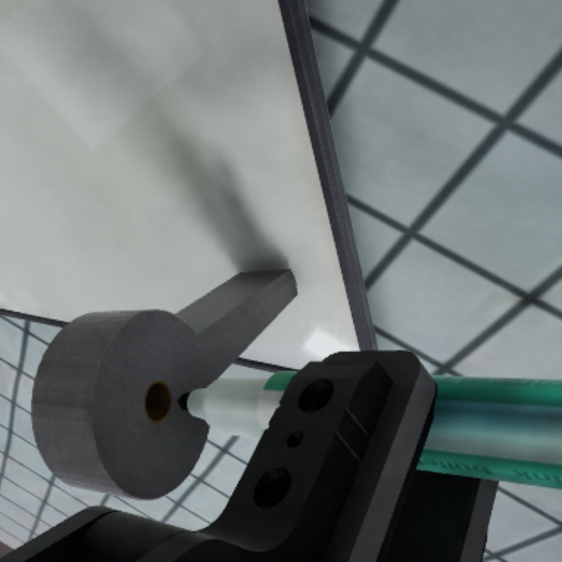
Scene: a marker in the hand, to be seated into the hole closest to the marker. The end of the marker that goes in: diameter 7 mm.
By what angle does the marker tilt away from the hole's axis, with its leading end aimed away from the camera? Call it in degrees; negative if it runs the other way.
11
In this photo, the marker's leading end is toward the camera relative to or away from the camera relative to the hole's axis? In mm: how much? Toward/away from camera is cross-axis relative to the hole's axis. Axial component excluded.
Away, 5.5 mm
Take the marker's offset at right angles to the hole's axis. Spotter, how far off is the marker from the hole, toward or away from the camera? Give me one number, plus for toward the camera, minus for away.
-5.5 mm
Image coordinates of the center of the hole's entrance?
(158, 401)
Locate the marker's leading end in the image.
(179, 401)
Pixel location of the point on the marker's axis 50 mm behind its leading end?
(342, 415)
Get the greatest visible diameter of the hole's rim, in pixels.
38 px
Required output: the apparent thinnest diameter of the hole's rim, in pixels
24 px
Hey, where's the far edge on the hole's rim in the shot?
(170, 402)
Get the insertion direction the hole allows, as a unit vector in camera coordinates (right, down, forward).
[-0.77, 0.16, 0.62]
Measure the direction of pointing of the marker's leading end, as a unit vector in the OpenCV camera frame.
[-0.63, 0.21, 0.75]
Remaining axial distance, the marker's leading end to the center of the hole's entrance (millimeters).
1.8 mm
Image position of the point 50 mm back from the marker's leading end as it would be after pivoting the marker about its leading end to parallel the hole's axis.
(369, 415)
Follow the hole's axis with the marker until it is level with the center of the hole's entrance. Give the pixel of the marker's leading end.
(173, 401)
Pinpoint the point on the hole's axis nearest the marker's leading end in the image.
(163, 401)
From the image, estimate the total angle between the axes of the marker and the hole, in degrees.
11°
